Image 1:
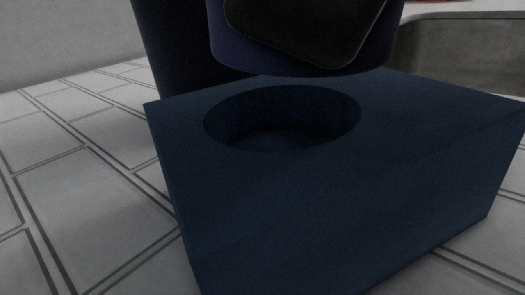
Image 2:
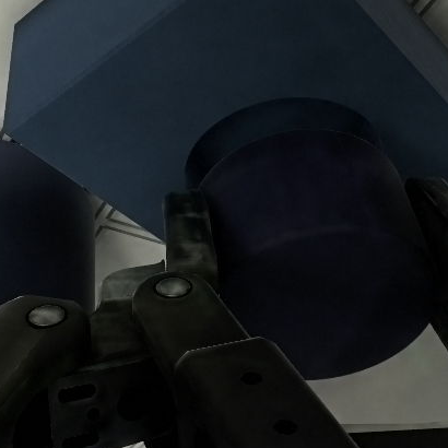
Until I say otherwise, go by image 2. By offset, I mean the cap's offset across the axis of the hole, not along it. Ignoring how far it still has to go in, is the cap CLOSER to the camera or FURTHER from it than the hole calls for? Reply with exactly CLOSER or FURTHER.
CLOSER

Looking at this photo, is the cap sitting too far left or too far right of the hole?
It's sitting too far right.

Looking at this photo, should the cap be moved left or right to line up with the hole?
It should be moved left.

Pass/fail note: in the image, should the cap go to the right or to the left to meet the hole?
To the left

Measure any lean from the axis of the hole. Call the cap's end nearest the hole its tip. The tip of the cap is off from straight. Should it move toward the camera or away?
toward

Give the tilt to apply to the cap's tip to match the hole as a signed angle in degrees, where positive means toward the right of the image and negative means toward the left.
+2°

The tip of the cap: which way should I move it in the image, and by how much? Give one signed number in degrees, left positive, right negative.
-2°
